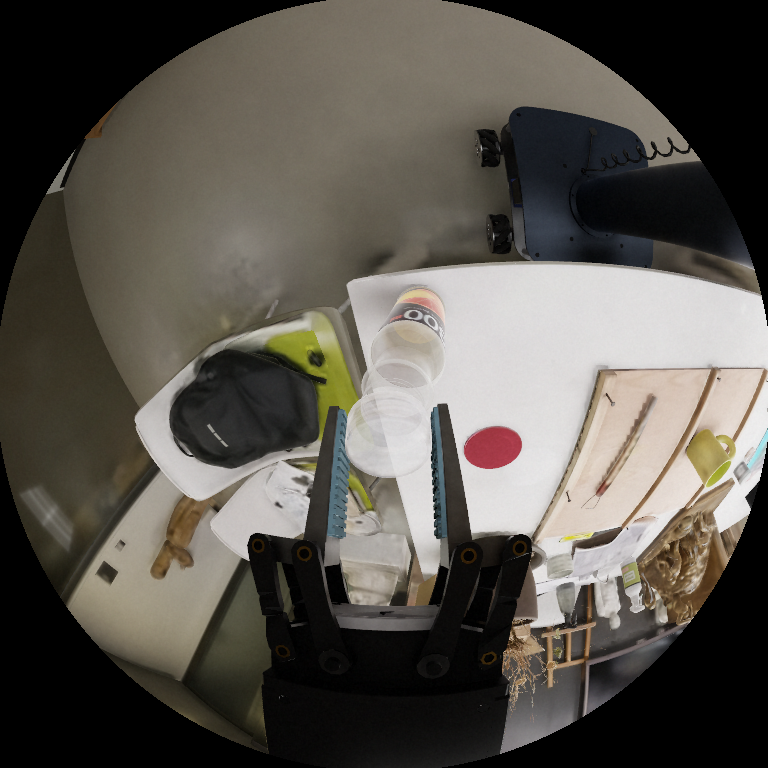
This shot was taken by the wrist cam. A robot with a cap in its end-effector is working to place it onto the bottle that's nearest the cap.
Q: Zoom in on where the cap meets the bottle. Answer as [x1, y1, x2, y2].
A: [300, 350, 440, 490]
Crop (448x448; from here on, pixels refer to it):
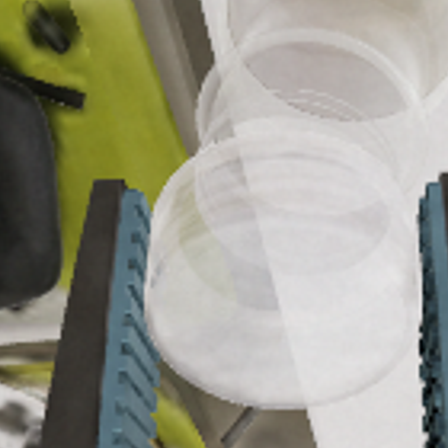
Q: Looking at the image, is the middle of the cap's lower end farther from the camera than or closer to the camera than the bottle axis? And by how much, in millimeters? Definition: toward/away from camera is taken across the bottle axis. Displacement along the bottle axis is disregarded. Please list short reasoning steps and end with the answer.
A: Leading end at (284, 236), bottle at (294, 190)
Gap along the axis ≈ 5.8 mm
Pushed straight on, it lands at (291, 213)
Its miss has a component of 23.6 px farther from the camera
Scale that way ≈ 4.7 px/mm
Offset = 23.6 / 4.7 = 5.0 mm
Final answer: farther, 5.0 mm
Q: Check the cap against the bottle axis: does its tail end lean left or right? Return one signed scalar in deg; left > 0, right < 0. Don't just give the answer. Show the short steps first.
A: Leading end at (284, 236)
20 mm back along its center line: (283, 326)
If it were straight, that would be at (256, 326)
The difference has a component of 24.9 px right
At about 7.06 px/mm, that's 24.9 / 7.06 = 3.5 mm
Its tail end leans asin(3.5 / 20) = 10° that way, so its leading end points left
Final answer: -10
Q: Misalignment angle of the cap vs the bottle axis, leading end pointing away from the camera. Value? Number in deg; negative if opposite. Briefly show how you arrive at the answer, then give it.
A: Leading end at (284, 236)
20 mm back along its center line: (283, 326)
If it were straight, that would be at (256, 326)
The difference has a component of 5.7 px closer to the camera
At about 4.64 px/mm, that's 5.7 / 4.64 = 1.2 mm
Its tail end leans asin(1.2 / 20) = 3° that way, so its leading end points farther from the camera
Final answer: 3
